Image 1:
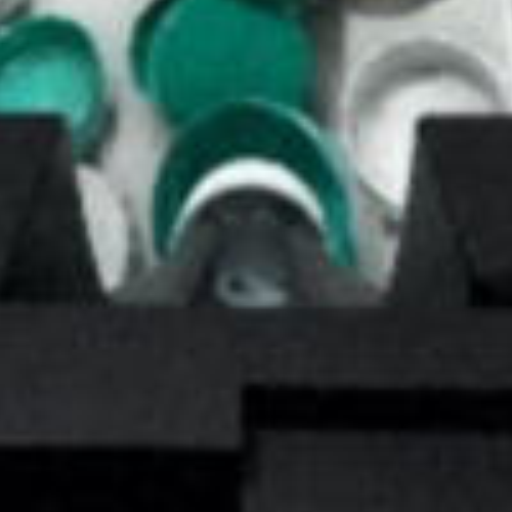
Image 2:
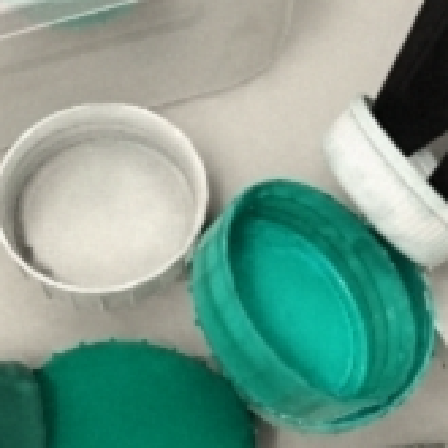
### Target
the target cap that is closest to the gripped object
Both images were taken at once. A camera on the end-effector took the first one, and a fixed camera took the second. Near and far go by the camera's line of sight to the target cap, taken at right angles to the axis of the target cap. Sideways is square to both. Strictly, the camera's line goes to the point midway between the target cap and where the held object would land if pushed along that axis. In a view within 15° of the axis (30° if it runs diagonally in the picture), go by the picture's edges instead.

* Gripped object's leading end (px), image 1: [252, 233]
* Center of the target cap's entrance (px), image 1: [245, 219]
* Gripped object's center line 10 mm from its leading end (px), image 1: [251, 272]
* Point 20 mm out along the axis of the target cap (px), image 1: [214, 251]
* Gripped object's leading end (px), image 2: [375, 204]
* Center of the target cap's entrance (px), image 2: [327, 286]
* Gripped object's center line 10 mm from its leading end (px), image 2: [423, 161]
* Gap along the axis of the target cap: 16 mm
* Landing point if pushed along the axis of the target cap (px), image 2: [306, 254]
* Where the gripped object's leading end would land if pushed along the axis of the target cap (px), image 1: [274, 209]

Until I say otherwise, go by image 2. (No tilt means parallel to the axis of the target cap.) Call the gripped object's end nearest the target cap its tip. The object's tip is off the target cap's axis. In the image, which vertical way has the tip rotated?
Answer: Down

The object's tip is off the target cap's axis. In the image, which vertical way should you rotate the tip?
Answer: Up

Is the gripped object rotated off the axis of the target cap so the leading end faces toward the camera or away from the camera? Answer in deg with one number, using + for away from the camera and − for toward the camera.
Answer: -20

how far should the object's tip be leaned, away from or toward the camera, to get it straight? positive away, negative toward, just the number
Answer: +20°

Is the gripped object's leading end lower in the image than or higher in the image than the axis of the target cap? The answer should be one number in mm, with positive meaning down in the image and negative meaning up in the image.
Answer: -6
